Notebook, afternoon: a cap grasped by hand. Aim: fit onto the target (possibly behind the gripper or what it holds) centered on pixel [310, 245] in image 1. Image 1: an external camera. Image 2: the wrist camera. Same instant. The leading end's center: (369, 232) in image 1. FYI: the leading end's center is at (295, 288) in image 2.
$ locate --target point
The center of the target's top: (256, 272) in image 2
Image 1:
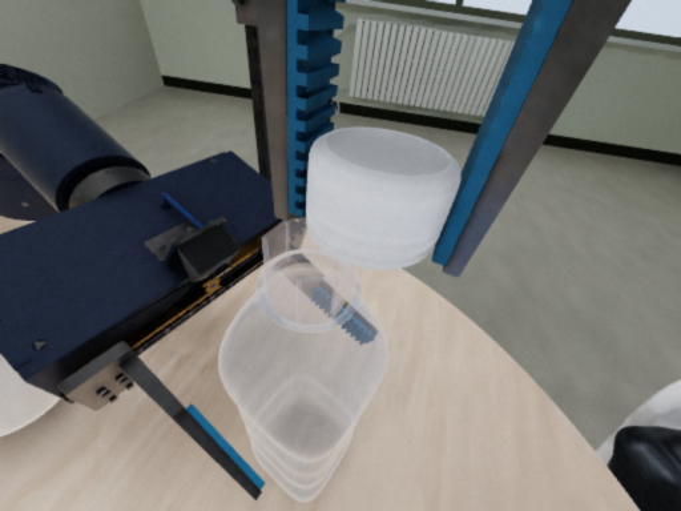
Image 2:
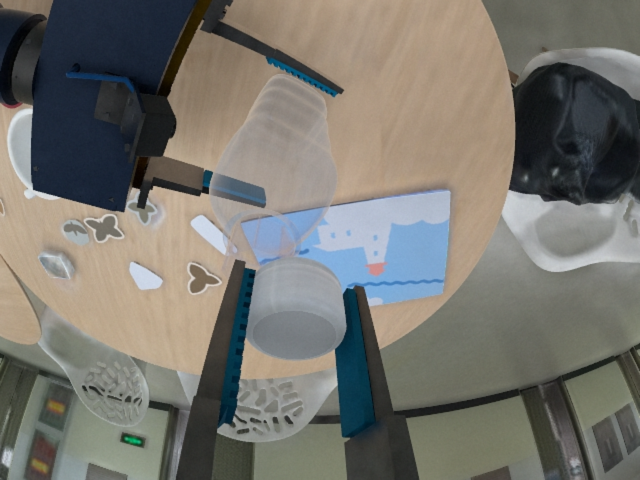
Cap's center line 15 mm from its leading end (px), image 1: (380, 178)
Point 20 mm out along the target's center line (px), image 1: (313, 181)
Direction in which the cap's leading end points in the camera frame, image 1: [-0.12, 0.77, 0.63]
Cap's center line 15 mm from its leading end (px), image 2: (294, 320)
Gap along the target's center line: 7.6 mm
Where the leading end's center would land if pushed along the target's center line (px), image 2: (295, 272)
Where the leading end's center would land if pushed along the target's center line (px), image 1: (364, 253)
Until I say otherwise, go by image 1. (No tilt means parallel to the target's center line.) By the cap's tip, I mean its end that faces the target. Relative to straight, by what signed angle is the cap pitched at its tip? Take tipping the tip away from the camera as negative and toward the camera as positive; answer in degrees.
+5°
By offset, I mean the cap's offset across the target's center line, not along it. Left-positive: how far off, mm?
-15.0 mm
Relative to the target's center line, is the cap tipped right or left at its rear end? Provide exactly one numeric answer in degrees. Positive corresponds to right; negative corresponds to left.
0
